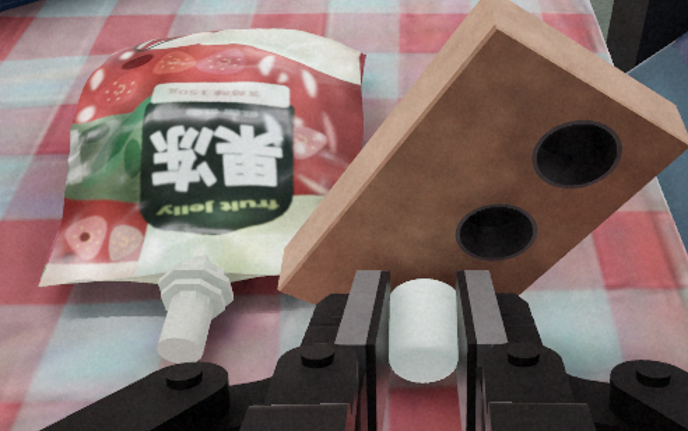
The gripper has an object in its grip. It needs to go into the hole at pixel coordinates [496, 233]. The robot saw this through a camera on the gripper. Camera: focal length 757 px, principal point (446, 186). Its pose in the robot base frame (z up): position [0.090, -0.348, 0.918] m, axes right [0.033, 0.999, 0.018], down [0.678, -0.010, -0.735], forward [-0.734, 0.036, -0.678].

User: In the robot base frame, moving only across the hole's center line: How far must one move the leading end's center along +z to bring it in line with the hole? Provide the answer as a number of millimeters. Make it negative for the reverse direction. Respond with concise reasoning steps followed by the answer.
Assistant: Move right ≈ 16.3 mm, along [0.00, 1.00, 0.07]
Move farther from the camera ≈ -6.0 mm, along [0.00, 0.07, -1.00]
z: 16.3 × 0.07 + -6.0 × -1.0 = 7.1 mm
Answer: +7.1

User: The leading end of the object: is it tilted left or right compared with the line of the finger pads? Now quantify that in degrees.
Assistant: 0°

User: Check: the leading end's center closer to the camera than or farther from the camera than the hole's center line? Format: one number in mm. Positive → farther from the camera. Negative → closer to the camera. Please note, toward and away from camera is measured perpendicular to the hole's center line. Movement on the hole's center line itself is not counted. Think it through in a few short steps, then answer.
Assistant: Leading end at (424, 300), hole at (496, 233)
Gap along the axis ≈ 12.5 mm
Pushed straight in, it lands at (423, 256)
Its miss has a component of 18.5 px farther from the camera
Scale that way ≈ 3.1 px/mm
Offset = 18.5 / 3.1 = 6.0 mm
Answer: +6.0

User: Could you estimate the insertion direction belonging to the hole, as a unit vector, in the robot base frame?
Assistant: [-1.00, 0.00, 0.00]

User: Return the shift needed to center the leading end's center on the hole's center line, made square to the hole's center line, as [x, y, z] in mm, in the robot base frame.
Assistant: [0.0, 15.8, 7.1]
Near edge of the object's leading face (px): (421, 277)
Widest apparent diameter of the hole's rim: 74 px
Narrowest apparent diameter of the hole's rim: 51 px
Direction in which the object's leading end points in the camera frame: [-0.01, -0.68, 0.73]
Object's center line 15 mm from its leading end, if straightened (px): (425, 361)
